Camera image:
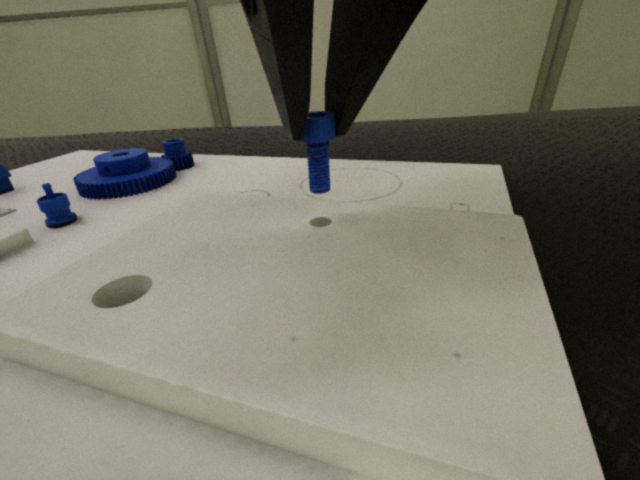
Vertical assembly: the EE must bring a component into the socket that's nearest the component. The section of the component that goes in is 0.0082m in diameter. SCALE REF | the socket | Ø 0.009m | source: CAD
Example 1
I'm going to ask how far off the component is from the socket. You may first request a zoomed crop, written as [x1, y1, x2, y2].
[250, 110, 430, 290]
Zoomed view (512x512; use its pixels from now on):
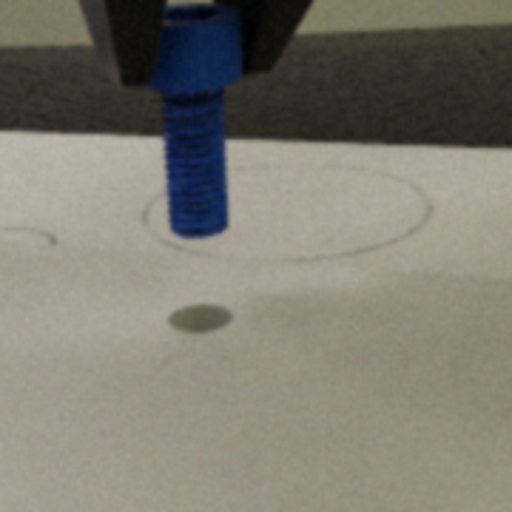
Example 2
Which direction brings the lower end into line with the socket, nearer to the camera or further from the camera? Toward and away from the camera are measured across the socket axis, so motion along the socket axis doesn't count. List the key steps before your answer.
Lower end at [199, 226], socket at [200, 317]
Gap along the axis ≈ 12.8 mm
Pushed straight in, it lands at [204, 310]
Its miss has a component of 7.1 px further from the camera
Scale that way ≈ 2.97 px/mm
Offset = 7.1 / 2.97 = 2.4 mm
So: Nearer
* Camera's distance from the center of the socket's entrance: 14.4 cm
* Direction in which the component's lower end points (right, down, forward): [0.05, 0.85, 0.52]
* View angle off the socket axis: 65 deg
